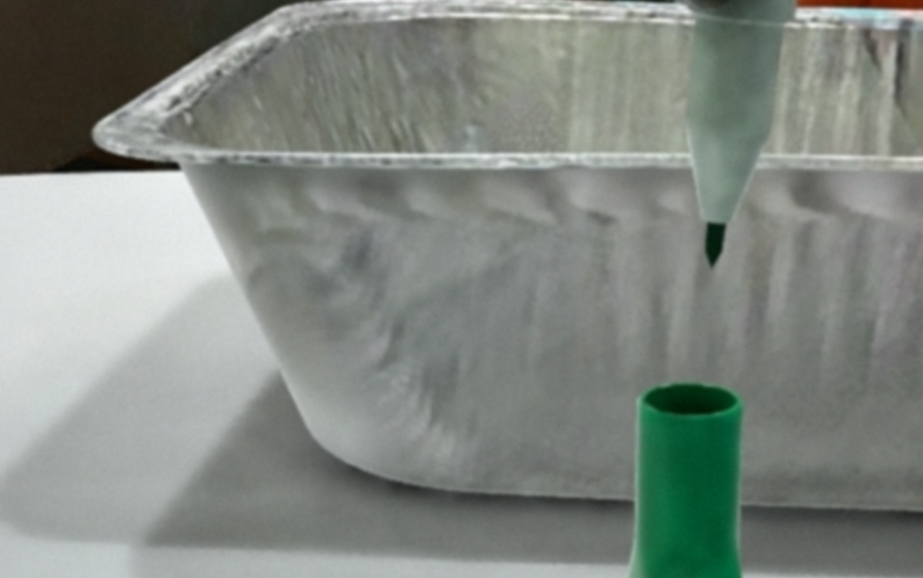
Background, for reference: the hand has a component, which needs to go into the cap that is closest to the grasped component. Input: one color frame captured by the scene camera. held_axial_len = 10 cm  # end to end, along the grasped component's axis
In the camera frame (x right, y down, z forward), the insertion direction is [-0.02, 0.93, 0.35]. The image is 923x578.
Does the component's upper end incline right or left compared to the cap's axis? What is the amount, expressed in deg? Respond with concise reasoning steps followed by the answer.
Bottom at [711, 270]
20 mm back along its center line: [734, 66]
If it were straight, that would be at [717, 67]
The difference has a component of 17.5 px right
At about 10.47 px/mm, that's 17.5 / 10.47 = 1.7 mm
Its upper end leans asin(1.7 / 20) = 5° that way, so its bottom points left
Answer: Right, 5 degrees
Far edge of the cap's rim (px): [691, 384]
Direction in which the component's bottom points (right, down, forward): [-0.11, 0.94, 0.31]
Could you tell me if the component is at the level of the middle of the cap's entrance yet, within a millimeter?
No
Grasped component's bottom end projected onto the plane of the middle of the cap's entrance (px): [707, 397]
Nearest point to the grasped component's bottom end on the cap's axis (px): [693, 272]
